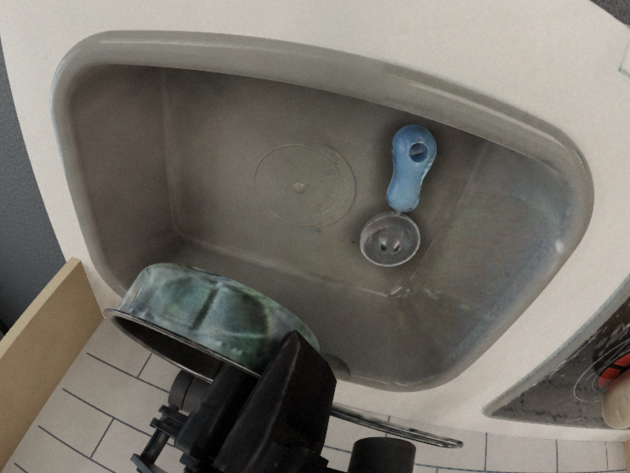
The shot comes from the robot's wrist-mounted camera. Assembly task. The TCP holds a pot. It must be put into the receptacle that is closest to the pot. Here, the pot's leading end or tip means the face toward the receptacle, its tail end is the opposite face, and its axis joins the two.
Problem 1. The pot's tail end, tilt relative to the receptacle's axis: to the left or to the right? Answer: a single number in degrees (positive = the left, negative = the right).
1
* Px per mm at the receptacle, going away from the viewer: 1.5
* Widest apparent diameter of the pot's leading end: 185 px
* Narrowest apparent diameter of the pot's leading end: 55 px
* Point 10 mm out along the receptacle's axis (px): (275,281)
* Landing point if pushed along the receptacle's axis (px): (244,283)
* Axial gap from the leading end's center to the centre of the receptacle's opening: 20 mm
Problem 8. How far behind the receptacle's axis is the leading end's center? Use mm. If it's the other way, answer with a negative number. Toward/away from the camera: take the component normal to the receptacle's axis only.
22
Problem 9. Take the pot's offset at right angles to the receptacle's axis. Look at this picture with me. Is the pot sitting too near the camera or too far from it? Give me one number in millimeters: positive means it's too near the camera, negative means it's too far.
-22 mm
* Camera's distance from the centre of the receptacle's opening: 15.5 cm
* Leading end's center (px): (230,313)
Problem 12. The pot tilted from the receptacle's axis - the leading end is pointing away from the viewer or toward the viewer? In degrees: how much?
Toward, 16°
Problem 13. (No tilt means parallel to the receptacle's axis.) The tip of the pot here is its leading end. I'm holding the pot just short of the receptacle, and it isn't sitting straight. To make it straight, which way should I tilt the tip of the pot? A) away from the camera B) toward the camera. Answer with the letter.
A
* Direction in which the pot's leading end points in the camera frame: [0.41, -0.78, 0.48]
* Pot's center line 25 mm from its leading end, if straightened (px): (209,358)
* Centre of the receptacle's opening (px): (281,265)
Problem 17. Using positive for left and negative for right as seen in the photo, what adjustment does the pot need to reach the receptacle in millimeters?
-13 mm
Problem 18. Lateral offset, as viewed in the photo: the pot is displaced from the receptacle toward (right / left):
Left
